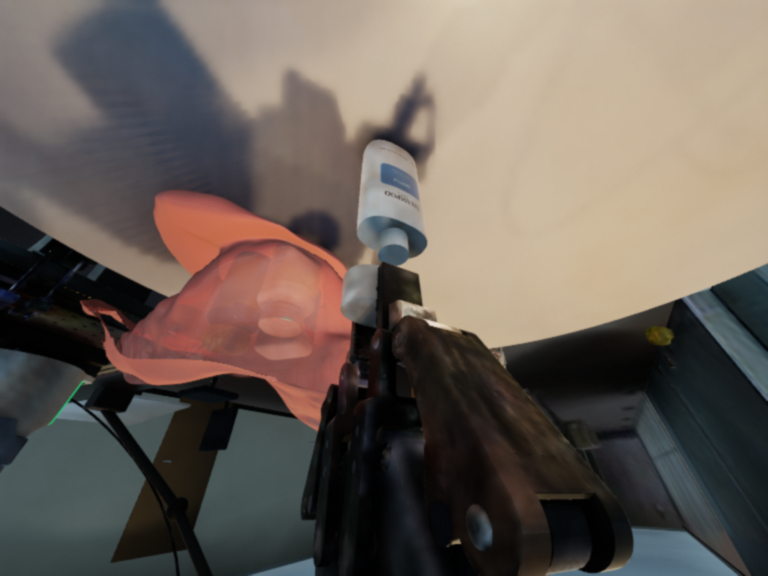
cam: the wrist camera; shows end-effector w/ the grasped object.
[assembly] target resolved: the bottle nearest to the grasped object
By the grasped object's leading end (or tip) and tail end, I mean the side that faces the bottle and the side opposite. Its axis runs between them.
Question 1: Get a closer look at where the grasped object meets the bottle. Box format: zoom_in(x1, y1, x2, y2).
zoom_in(320, 220, 430, 330)
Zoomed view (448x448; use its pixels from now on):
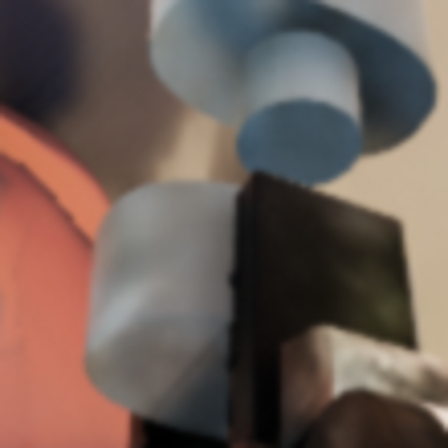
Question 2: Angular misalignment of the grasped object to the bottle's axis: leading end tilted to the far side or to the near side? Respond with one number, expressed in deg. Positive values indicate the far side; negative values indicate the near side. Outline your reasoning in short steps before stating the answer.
If it were straight, the grasped object would be seen about 52° from end-on
It's seen about 52° from end-on
Its tail end leans 52 - 52 = 0°
So: 0
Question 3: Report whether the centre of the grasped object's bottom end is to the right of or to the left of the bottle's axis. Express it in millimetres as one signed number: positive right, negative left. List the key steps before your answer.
Leading end at [259, 265], bottle at [299, 146]
Gap along the axis ≈ 17.1 mm
Pushed straight on, it lands at [258, 174]
Its miss has a component of 42.2 px left
Scale that way ≈ 6.91 px/mm
Offset = 42.2 / 6.91 = 6.1 mm
So: -6.1
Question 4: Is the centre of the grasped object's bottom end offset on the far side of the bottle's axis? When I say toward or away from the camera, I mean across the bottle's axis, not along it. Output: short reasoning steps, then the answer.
Leading end at [259, 265], bottle at [299, 146]
Gap along the axis ≈ 17.1 mm
Pushed straight on, it lands at [258, 174]
Its miss has a component of 26.9 px to the far side
Scale that way ≈ 4.83 px/mm
Offset = 26.9 / 4.83 = 5.6 mm
So: yes
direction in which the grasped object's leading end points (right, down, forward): [-0.02, -0.79, 0.61]
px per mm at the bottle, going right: 7.0
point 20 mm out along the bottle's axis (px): [304, 255]
